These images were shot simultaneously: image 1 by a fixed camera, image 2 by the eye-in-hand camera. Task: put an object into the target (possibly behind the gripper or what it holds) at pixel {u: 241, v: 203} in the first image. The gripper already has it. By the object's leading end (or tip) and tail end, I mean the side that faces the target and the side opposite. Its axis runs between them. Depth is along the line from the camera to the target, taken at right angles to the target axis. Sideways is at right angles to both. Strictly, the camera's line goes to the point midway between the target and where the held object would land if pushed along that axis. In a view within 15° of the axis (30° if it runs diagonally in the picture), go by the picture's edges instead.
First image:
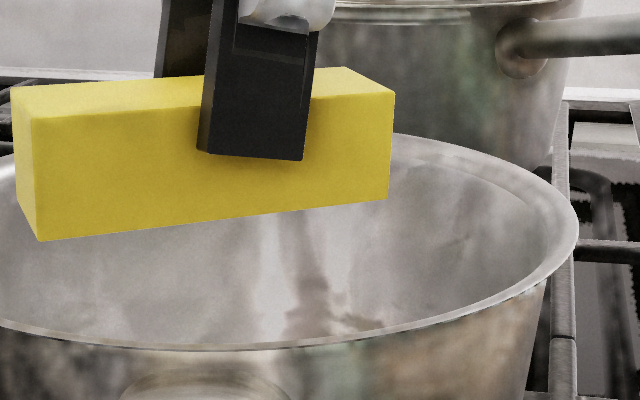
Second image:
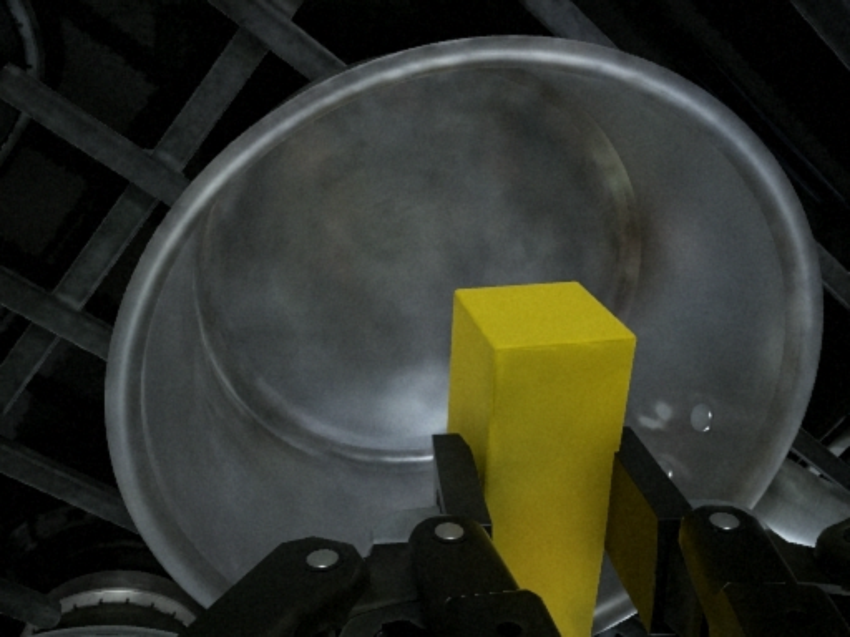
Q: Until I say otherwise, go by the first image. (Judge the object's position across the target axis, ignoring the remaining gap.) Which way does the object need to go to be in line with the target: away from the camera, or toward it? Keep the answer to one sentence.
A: It needs to go away from the camera.
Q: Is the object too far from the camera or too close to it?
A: Too close to the camera, by 5.5 mm.
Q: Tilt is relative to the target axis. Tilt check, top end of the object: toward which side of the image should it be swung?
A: Left
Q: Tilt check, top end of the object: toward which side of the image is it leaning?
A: Right
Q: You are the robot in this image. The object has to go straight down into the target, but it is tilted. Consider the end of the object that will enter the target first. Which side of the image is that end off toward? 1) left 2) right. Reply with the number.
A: 1
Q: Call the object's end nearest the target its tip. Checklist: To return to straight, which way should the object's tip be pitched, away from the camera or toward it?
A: The tip should be pitched 2.8° toward the camera.
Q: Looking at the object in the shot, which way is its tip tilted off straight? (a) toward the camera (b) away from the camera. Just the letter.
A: b
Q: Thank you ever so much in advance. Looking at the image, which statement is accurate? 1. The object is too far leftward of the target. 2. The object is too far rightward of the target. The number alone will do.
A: 1
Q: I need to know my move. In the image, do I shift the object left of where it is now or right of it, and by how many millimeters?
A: Right of it, 7.9 mm
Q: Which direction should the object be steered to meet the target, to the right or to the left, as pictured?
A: It should be steered to the right.
